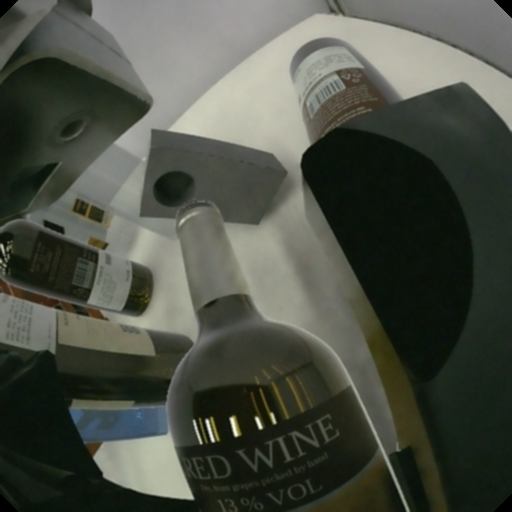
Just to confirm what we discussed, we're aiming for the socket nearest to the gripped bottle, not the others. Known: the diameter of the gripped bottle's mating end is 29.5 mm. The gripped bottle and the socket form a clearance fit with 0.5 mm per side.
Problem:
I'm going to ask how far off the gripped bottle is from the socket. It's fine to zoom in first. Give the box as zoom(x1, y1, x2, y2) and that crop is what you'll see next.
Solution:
zoom(50, 150, 320, 420)
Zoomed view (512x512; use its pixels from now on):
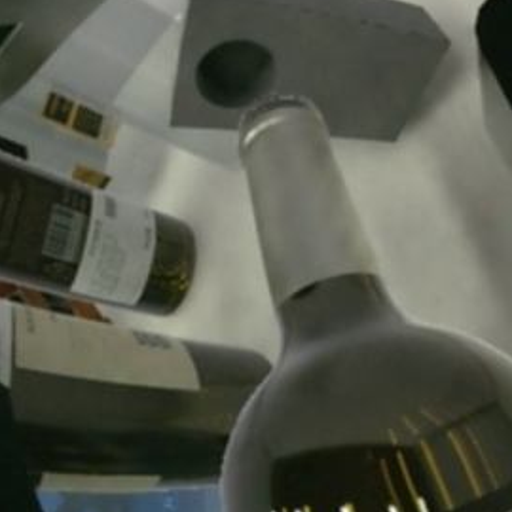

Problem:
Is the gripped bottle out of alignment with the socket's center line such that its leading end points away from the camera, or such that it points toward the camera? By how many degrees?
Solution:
Toward, 1°

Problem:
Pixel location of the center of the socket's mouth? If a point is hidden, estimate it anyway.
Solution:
(236, 75)

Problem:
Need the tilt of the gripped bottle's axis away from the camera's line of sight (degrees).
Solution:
42°

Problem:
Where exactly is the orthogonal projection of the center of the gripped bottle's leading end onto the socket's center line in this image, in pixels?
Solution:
(243, 119)

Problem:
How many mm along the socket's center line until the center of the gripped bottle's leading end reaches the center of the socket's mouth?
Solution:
25.3 mm

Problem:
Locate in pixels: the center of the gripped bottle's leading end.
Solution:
(277, 123)

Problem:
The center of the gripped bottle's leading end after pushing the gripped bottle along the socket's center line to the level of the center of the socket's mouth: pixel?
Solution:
(267, 80)

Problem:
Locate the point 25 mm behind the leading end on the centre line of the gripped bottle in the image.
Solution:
(293, 177)

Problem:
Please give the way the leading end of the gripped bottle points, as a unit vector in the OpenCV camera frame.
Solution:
[-0.34, -0.76, 0.55]

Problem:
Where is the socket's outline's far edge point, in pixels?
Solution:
(243, 107)

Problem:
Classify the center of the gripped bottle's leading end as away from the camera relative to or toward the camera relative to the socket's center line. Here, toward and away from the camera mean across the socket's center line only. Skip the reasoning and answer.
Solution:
Away

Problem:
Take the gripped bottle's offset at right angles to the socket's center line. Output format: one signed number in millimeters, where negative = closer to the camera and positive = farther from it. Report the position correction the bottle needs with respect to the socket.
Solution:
-5.1

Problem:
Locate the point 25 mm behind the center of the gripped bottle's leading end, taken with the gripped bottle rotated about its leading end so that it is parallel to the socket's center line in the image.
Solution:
(292, 177)

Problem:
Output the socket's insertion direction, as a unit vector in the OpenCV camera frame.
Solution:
[-0.33, -0.76, 0.56]
